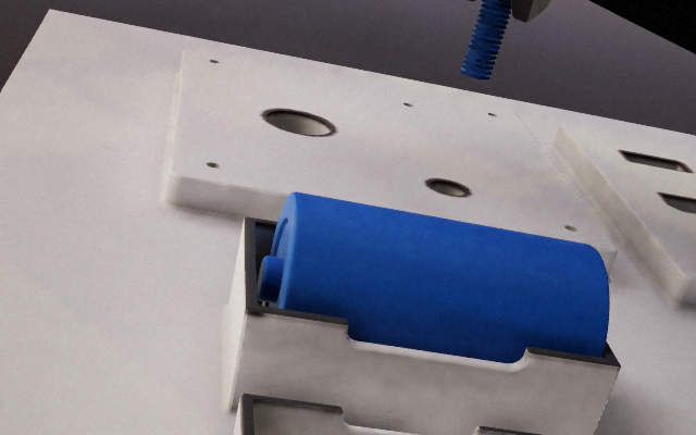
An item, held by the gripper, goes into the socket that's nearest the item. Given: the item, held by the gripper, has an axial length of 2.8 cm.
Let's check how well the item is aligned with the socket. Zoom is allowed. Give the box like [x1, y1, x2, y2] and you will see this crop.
[290, 0, 630, 340]
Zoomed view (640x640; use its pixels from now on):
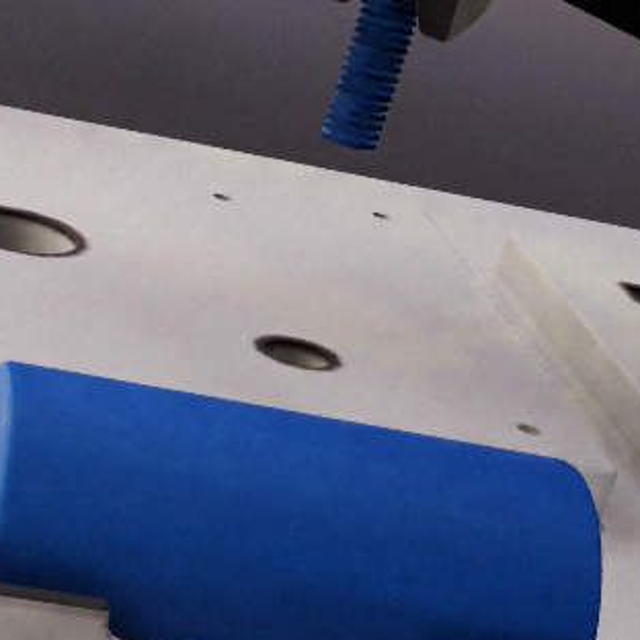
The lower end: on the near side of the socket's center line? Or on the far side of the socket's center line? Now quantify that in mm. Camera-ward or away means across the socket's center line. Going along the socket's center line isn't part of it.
near side, 2.6 mm
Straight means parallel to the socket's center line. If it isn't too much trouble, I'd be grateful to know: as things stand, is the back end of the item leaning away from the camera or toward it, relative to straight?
Away
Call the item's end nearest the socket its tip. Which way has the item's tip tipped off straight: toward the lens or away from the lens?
Toward the lens, by 6°.
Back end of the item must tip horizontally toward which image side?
Left
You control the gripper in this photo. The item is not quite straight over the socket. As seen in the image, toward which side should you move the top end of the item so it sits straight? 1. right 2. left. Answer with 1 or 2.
2
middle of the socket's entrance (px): (297, 353)
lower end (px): (346, 143)
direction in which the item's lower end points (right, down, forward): [-0.28, 0.92, 0.27]
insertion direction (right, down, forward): [-0.22, 0.90, 0.37]
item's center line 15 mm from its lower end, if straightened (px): (377, 33)
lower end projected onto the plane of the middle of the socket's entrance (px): (287, 356)
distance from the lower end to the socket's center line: 2.9 mm
